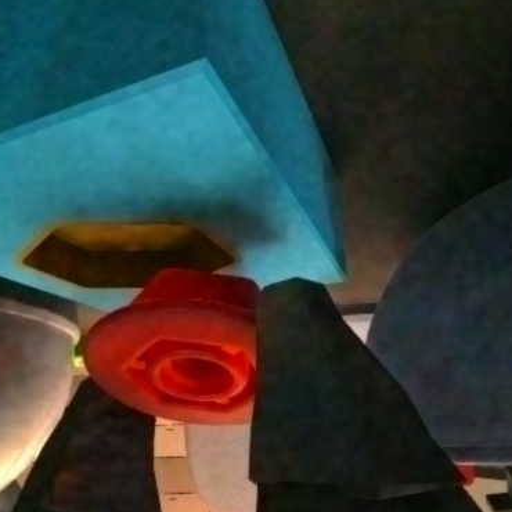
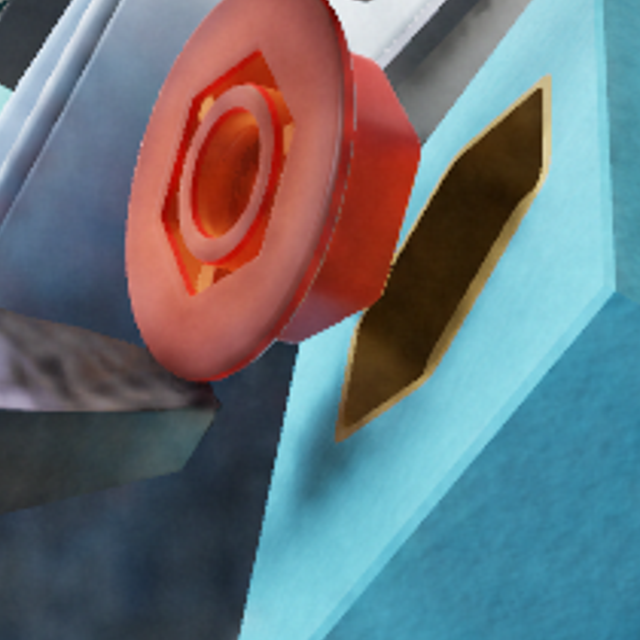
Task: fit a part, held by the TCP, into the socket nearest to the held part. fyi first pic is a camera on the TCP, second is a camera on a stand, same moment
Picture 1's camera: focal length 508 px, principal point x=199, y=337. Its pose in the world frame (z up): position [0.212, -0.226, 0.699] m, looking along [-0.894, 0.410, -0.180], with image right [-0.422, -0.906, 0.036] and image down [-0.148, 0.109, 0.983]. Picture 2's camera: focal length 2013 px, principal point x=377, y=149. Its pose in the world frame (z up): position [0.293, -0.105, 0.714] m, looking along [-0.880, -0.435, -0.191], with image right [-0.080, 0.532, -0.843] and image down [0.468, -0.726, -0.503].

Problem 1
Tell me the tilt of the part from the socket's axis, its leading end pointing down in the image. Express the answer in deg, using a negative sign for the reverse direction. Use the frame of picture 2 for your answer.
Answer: -13

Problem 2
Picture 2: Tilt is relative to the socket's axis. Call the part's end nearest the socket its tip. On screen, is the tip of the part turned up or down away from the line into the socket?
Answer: up

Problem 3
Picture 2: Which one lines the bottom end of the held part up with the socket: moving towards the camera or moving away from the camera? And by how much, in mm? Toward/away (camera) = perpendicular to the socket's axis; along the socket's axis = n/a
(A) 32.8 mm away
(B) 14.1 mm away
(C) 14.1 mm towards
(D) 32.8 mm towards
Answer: C

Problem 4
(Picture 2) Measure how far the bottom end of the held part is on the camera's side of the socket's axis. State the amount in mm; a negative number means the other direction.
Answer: -14.1

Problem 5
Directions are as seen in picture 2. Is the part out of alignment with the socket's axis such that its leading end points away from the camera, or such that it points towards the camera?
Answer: away
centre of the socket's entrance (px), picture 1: x=130, y=262
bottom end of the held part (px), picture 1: x=204, y=317
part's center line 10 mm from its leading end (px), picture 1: x=197, y=366
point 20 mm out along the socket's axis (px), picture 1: x=132, y=387
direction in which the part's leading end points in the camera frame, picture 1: [0.11, -0.82, 0.56]
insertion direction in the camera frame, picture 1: [-0.04, -0.98, 0.18]
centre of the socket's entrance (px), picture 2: x=442, y=257
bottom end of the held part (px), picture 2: x=337, y=202
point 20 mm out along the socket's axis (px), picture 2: x=242, y=139
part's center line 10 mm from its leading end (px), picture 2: x=244, y=178
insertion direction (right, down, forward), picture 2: [0.84, 0.50, 0.19]
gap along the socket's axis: 7.7 mm
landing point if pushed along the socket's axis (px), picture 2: x=407, y=243
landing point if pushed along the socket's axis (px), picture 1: x=202, y=274

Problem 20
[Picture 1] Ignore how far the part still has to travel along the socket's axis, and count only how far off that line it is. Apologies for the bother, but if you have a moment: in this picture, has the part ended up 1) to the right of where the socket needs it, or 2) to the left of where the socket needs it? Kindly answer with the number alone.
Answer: 1

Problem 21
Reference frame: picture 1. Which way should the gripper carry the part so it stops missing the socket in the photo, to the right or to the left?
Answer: It should carry it to the left.

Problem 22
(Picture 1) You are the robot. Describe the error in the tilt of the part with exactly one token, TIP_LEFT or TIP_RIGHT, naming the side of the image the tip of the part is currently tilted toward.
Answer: TIP_RIGHT

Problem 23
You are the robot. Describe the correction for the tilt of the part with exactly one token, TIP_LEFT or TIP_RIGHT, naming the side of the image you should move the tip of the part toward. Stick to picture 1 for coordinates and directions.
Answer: TIP_LEFT
